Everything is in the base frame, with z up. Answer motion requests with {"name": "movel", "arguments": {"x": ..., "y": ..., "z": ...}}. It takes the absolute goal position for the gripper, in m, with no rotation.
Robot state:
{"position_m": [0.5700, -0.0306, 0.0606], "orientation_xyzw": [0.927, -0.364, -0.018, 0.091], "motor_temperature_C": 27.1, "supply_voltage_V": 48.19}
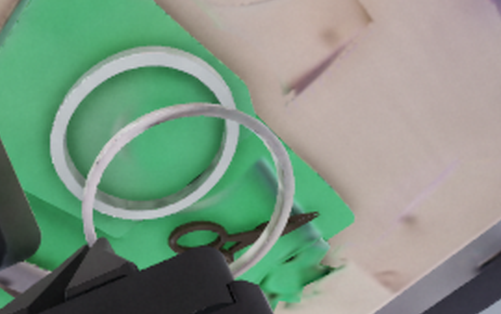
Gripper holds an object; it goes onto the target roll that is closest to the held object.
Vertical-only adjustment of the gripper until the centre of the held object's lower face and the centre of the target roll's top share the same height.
{"name": "movel", "arguments": {"x": 0.5700, "y": -0.0306, "z": 0.0216}}
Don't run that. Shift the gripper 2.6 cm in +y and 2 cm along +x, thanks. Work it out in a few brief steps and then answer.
Now at [0.5700, -0.0306, 0.0606]
Move by [0.0200, 0.0260, 0.0000]
x: 0.5700 + 0.0200 = 0.5900
y: -0.0306 + 0.0260 = -0.0046
z: 0.0606 + 0.0000 = 0.0606
=> {"name": "movel", "arguments": {"x": 0.5900, "y": -0.0046, "z": 0.0606}}
